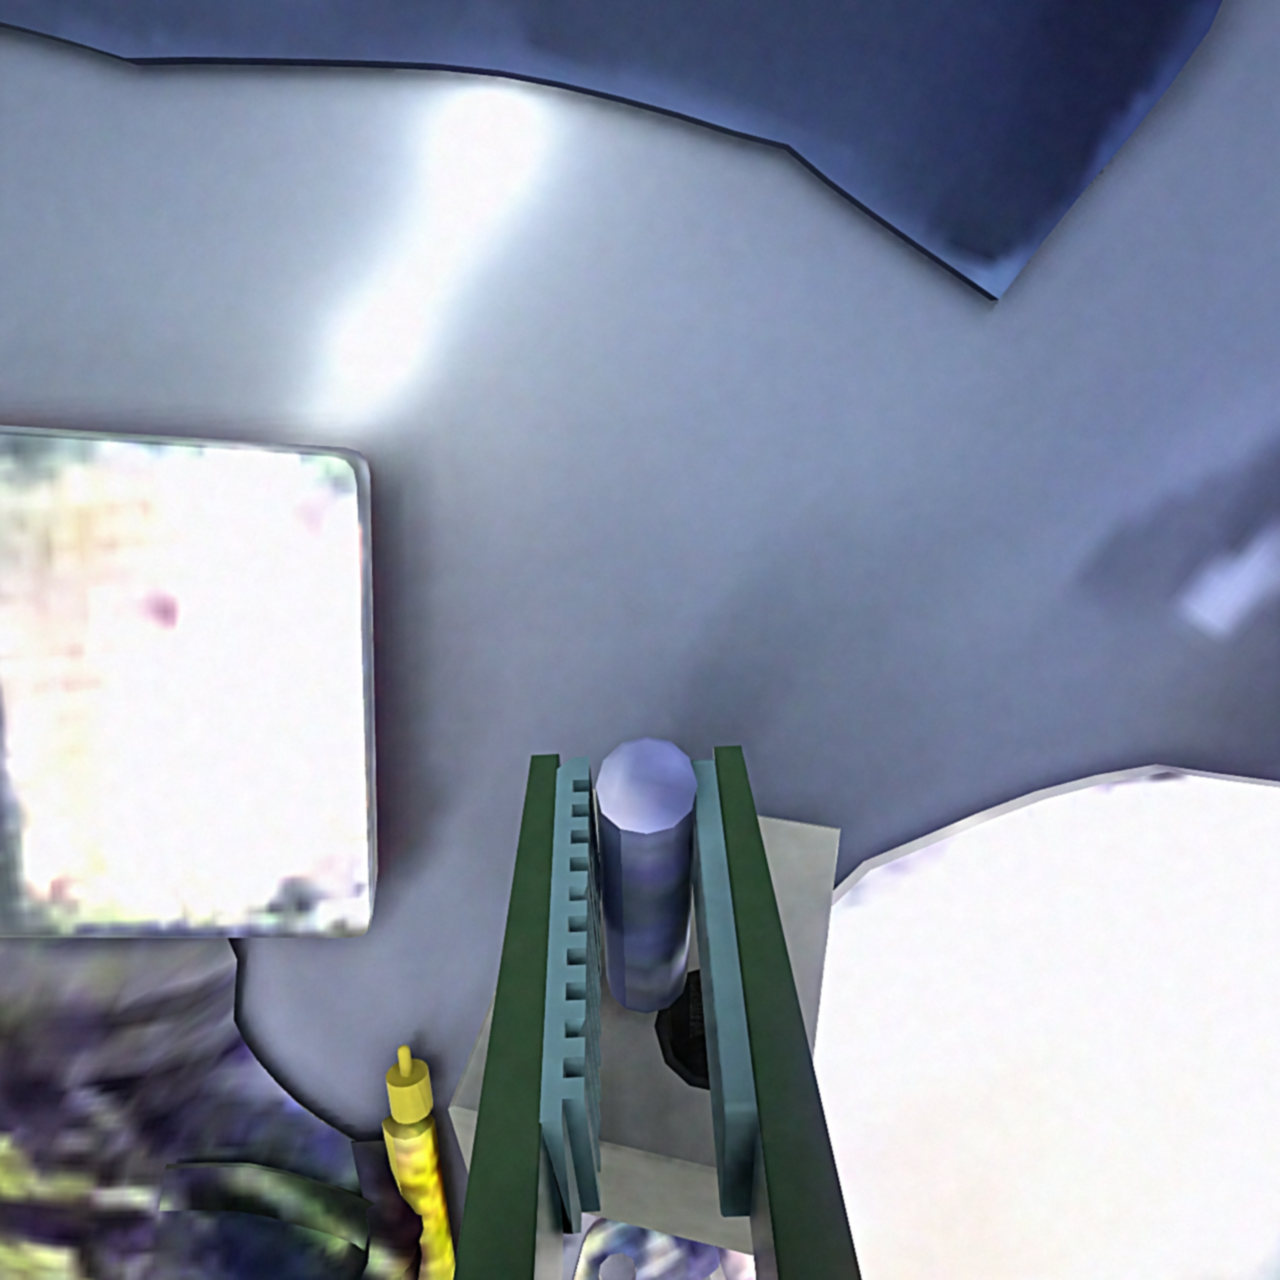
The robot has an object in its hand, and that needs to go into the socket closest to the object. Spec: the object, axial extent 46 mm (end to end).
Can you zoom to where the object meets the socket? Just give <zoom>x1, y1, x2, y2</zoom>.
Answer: <zoom>310, 700, 800, 1190</zoom>
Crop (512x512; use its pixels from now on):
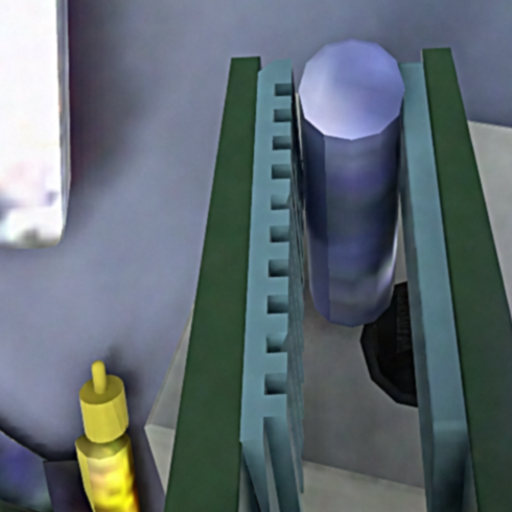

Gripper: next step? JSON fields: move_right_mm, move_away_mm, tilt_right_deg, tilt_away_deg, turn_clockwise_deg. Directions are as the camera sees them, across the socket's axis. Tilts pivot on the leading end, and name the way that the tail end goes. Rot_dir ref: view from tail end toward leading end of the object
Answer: {"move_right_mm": 10.9, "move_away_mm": 0.5, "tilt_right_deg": -1, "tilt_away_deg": 3, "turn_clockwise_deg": 0}

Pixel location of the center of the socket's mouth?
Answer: (426, 340)

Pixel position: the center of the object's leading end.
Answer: (352, 289)

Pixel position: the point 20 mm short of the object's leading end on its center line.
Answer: (350, 209)

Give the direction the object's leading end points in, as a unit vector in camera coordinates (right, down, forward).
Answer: [0.01, 0.75, 0.67]

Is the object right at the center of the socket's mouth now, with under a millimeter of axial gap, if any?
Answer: no

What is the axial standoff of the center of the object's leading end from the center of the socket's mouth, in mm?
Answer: 14

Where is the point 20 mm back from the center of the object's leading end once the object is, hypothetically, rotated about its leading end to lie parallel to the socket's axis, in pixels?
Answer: (347, 203)

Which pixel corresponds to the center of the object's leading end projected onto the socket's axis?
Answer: (428, 286)

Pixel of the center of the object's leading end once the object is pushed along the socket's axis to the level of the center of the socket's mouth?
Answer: (354, 342)
